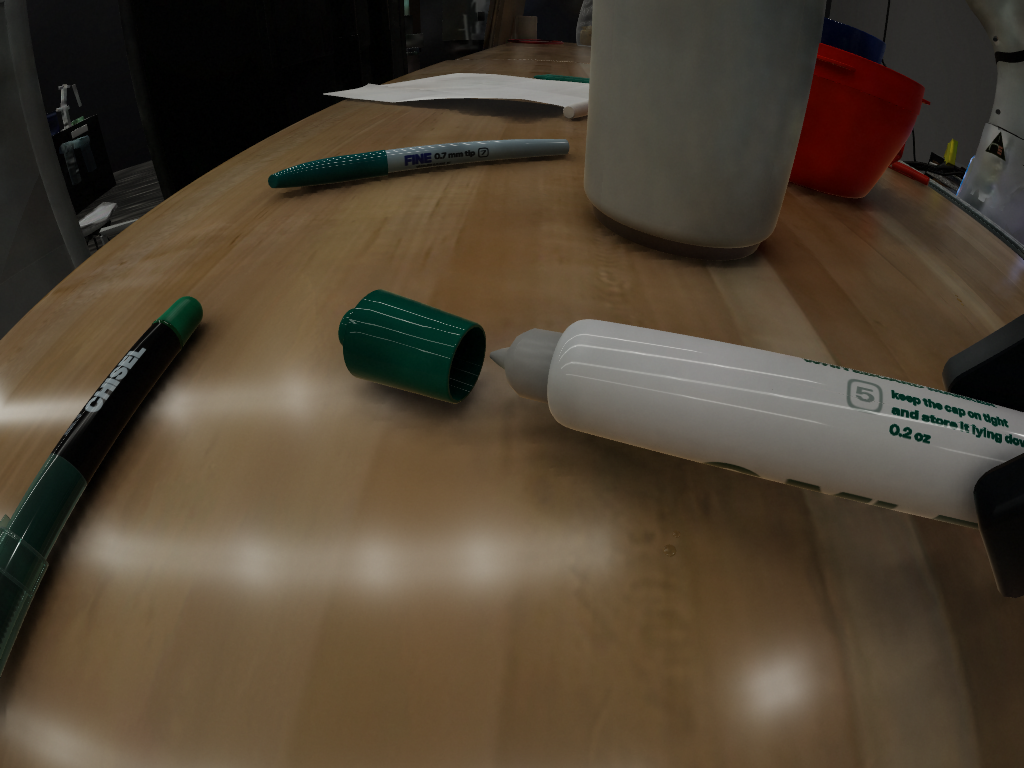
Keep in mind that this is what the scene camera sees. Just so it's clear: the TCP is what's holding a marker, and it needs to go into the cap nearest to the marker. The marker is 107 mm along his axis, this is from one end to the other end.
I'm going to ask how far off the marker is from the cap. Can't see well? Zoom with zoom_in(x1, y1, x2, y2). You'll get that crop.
zoom_in(370, 220, 700, 550)
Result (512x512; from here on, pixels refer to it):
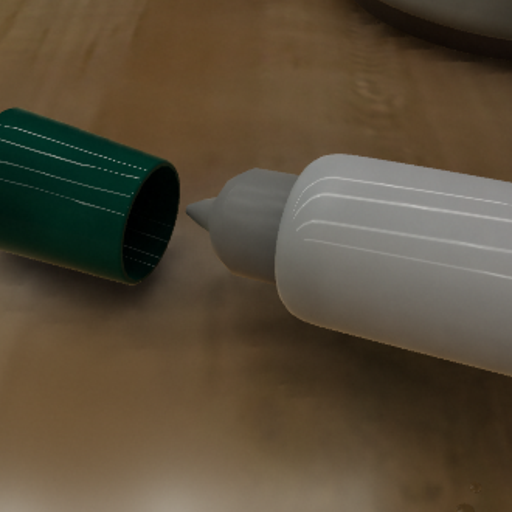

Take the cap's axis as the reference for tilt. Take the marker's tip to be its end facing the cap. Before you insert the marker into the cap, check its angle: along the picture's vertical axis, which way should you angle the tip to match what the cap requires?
Up

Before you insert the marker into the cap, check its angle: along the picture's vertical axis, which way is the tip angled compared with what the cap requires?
Down

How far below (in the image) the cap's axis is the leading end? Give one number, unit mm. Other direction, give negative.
-2.7

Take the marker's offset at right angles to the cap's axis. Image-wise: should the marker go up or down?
Down

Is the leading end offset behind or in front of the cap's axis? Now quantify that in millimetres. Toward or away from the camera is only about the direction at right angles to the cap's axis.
in front, 0.8 mm

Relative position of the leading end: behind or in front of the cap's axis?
in front

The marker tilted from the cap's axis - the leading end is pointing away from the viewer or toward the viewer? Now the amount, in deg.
away, 12 degrees

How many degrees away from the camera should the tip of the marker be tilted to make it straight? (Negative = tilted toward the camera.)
-12°
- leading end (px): (188, 209)
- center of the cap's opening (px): (152, 223)
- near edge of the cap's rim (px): (128, 217)
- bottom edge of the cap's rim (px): (135, 280)
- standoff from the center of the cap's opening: 4.1 mm
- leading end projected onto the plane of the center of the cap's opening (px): (156, 200)
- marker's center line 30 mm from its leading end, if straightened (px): (448, 288)
